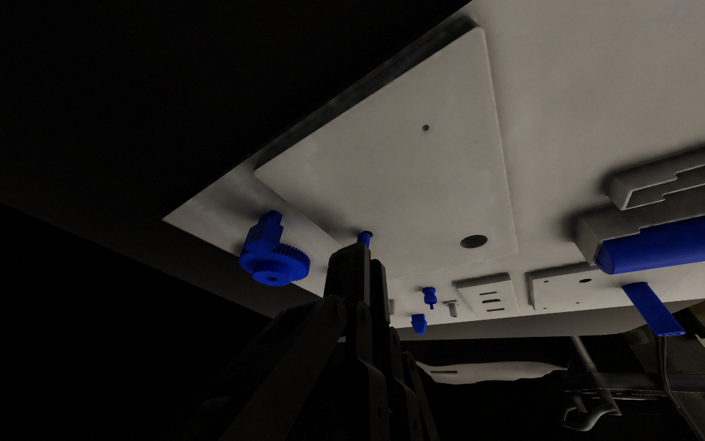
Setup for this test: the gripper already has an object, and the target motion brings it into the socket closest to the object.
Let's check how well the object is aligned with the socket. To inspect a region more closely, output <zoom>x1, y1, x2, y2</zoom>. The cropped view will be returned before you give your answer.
<zoom>320, 190, 420, 290</zoom>
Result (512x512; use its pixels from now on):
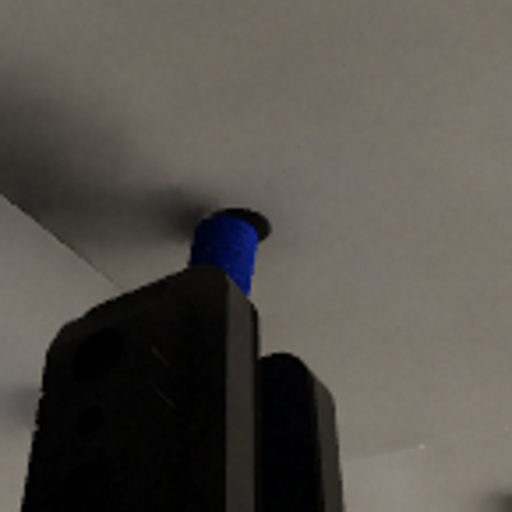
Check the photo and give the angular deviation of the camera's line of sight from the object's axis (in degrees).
52 degrees
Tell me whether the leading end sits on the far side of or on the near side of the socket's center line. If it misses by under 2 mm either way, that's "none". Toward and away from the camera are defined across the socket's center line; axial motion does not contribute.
none
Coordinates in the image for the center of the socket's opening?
(235, 229)
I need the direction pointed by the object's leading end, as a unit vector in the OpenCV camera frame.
[0.18, -0.73, 0.66]
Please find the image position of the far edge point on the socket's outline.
(234, 248)
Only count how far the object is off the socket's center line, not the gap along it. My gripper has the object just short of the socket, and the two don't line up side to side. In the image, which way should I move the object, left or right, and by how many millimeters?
Right, 1 mm
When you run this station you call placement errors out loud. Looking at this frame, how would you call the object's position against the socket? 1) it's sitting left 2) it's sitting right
1
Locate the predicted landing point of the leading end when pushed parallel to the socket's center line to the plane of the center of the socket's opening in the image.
(226, 223)
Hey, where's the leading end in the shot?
(226, 235)
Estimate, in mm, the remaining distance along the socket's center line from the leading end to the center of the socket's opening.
2 mm
